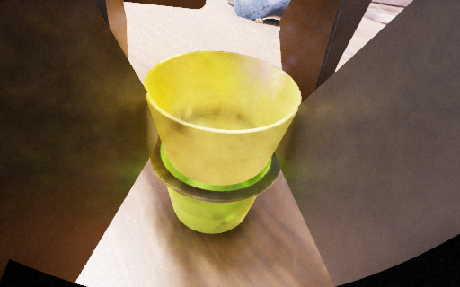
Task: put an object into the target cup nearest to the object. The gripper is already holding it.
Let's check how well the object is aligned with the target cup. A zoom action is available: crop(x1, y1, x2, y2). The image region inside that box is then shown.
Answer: crop(90, 30, 310, 250)
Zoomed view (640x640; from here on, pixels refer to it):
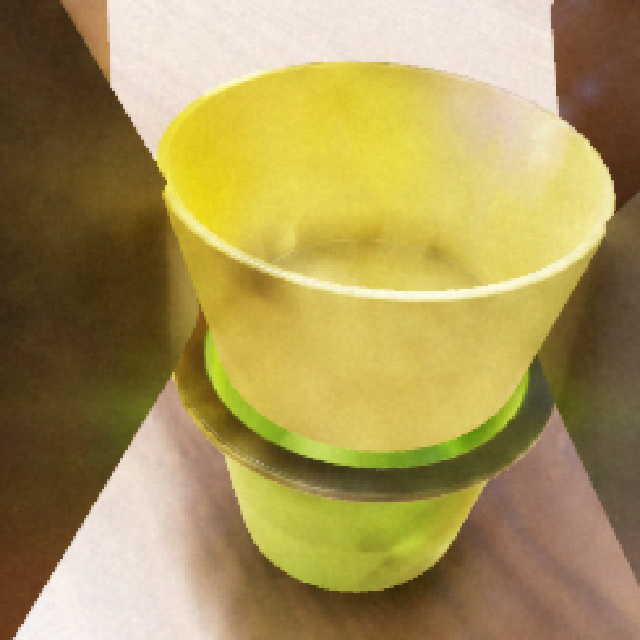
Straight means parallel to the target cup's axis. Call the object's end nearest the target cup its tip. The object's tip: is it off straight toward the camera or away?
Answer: Away, by 4°.
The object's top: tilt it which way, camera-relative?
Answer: Away from the camera.
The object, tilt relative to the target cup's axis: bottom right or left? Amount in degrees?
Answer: right, 1°
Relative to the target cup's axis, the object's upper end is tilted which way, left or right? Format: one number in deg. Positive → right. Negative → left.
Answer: -1
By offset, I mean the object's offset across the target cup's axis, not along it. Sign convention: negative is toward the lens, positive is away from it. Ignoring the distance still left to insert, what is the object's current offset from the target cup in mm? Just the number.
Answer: -3.7
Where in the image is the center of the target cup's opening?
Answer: (370, 342)
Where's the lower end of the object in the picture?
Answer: (373, 332)
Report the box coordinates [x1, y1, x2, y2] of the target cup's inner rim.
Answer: [205, 254, 528, 465]
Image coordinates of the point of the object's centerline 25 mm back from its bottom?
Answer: (388, 177)
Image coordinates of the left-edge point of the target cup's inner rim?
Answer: (209, 324)
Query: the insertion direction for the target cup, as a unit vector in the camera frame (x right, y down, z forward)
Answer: [-0.12, 0.77, 0.62]
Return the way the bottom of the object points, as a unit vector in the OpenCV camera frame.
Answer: [-0.10, 0.73, 0.67]
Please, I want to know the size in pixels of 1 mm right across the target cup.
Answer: 6.8
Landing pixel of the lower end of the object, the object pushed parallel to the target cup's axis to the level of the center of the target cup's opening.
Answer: (370, 359)
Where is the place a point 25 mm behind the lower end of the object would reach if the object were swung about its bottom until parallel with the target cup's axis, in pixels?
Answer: (392, 170)
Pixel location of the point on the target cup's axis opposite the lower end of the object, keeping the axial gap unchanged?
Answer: (373, 316)
